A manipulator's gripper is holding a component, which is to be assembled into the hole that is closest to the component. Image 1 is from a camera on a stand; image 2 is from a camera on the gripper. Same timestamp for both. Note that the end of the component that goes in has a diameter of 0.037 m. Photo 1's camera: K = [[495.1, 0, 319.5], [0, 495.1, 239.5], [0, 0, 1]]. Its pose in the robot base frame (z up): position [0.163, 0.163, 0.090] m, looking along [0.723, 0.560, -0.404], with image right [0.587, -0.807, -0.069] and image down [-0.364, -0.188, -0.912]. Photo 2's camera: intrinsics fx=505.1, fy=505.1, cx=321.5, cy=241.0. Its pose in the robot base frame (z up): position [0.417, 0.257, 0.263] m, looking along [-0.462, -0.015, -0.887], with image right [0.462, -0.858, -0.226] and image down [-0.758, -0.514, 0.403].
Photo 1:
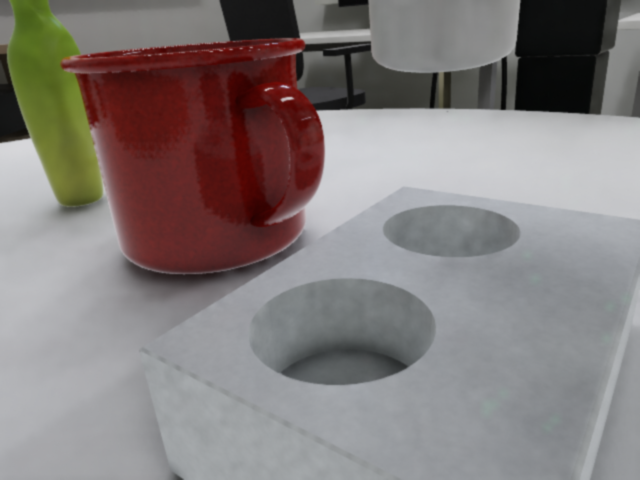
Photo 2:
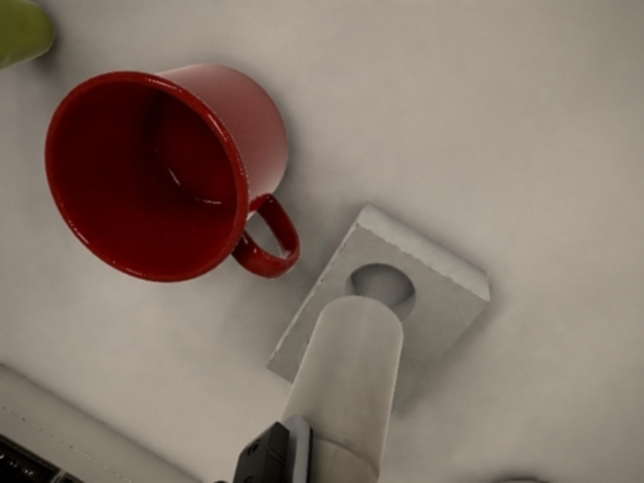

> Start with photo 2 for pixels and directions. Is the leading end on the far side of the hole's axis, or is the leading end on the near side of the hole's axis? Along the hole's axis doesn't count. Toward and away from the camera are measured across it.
near side
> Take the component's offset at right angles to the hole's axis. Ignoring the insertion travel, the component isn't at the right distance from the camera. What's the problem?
It's too close to the camera.
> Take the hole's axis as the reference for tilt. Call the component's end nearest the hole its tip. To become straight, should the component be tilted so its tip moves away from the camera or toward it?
It should be tilted so its tip moves away from the camera.
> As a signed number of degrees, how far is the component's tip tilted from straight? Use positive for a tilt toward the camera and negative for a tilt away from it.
+10°
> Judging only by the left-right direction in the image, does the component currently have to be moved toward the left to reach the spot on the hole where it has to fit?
No
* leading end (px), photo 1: (441, 55)
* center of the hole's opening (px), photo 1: (449, 228)
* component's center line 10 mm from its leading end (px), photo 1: (441, 15)
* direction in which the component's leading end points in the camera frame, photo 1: [0.12, 0.83, 0.54]
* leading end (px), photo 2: (361, 326)
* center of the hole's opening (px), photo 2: (379, 295)
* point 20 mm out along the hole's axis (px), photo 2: (374, 315)
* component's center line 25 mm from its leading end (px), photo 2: (349, 369)
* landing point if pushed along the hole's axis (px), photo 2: (375, 277)
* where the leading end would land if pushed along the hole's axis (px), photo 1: (436, 214)
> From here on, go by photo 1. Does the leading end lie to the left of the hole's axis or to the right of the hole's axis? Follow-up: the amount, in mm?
3.7 mm left
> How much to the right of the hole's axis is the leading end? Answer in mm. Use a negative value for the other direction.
-3.7
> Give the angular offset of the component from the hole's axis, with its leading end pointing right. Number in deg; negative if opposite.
1
